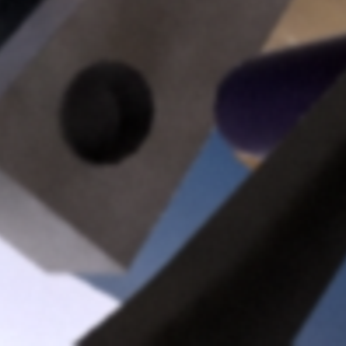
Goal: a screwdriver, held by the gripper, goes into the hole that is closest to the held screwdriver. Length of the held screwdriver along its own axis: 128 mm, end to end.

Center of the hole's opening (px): [108, 111]
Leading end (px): [244, 109]
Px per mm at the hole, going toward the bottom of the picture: 6.7
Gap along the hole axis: 31 mm
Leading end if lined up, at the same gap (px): [220, 80]
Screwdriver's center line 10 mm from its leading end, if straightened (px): [291, 98]
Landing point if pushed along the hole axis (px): [129, 135]
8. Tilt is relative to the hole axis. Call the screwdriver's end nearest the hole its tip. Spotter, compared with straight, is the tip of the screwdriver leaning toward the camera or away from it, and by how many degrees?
Toward the camera, 6°
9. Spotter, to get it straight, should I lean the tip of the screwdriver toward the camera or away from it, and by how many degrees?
Away from the camera, 6°
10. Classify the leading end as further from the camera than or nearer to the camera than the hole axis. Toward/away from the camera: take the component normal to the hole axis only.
Further
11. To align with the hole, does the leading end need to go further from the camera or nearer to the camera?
Nearer
